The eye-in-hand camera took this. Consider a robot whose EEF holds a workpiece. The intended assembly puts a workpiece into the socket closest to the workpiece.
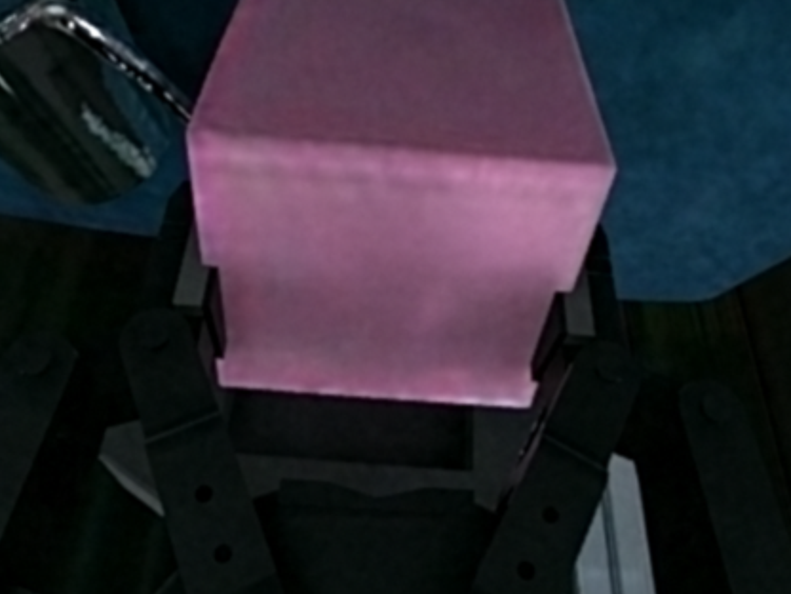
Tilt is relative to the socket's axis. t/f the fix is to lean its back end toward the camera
true

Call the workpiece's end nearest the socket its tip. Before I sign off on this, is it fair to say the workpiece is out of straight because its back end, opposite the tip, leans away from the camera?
Yes

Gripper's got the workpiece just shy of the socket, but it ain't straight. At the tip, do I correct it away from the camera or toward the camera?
Away

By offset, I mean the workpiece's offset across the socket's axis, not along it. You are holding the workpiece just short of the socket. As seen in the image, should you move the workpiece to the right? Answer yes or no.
No
